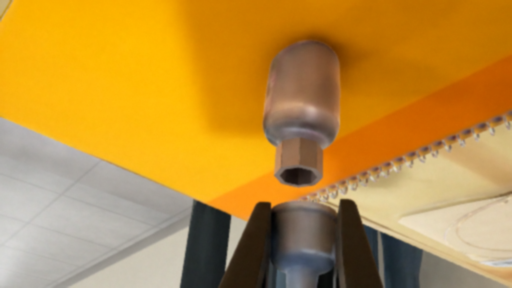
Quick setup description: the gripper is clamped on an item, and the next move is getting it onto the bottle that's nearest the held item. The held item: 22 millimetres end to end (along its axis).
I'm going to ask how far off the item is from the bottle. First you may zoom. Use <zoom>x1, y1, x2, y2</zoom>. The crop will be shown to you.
<zoom>190, 78, 400, 288</zoom>
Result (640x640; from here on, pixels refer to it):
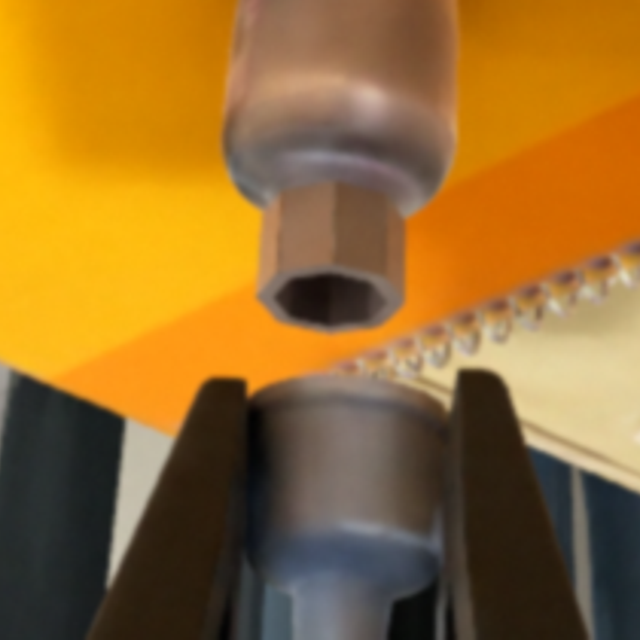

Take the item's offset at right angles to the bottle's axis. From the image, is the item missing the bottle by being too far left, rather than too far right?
No

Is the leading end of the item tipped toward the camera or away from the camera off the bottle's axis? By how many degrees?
0 deg

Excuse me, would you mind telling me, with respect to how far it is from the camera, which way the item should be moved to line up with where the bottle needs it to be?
Farther from the camera

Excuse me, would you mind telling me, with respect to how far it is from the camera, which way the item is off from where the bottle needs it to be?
Too near the camera

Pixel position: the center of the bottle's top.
(330, 300)

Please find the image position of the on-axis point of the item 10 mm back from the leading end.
(341, 533)

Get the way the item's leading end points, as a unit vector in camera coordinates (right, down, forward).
[0.08, -0.85, 0.52]

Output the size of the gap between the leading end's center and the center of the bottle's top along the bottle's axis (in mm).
12.1 mm
